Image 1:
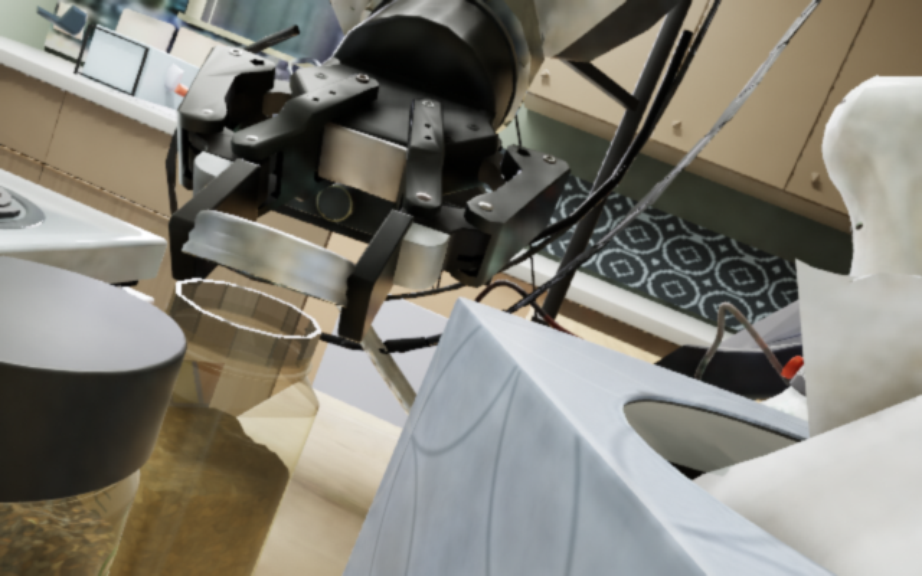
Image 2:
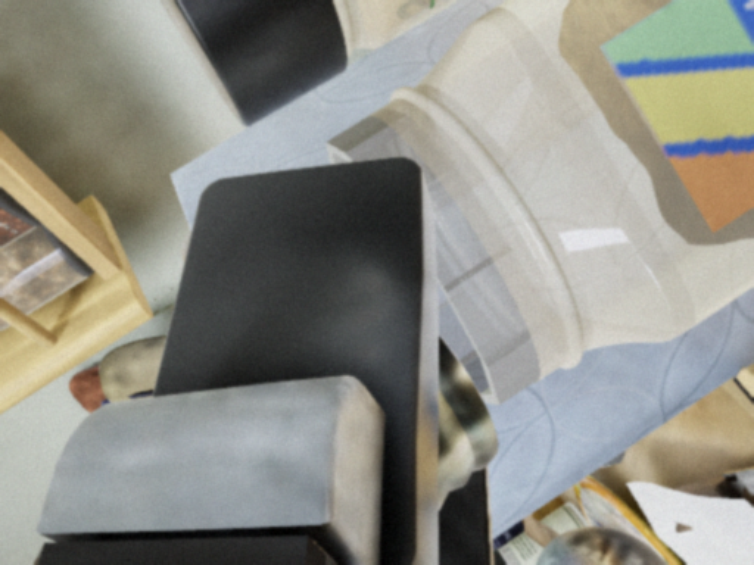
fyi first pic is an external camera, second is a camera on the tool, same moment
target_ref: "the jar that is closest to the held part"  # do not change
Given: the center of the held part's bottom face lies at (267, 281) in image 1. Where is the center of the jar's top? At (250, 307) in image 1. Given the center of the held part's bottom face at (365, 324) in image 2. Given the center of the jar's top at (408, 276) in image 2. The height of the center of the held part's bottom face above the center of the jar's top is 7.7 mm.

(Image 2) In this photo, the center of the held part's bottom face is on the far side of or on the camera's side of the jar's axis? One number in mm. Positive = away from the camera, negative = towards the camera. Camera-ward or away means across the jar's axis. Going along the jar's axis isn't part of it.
0

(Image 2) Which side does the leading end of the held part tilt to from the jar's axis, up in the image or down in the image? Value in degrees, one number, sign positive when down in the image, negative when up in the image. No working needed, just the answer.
-9

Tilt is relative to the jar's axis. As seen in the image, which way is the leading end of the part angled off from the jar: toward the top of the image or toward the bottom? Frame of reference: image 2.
top

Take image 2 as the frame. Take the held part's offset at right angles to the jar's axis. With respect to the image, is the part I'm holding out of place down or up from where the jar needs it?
down

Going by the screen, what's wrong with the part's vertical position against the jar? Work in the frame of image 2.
It's low

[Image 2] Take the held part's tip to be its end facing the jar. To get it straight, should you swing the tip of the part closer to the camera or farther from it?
closer
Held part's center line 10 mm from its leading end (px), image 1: (280, 245)
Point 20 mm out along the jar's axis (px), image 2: (270, 363)
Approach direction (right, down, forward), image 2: [0.84, -0.53, 0.08]
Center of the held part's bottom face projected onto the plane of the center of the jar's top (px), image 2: (418, 291)
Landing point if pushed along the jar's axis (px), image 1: (257, 308)
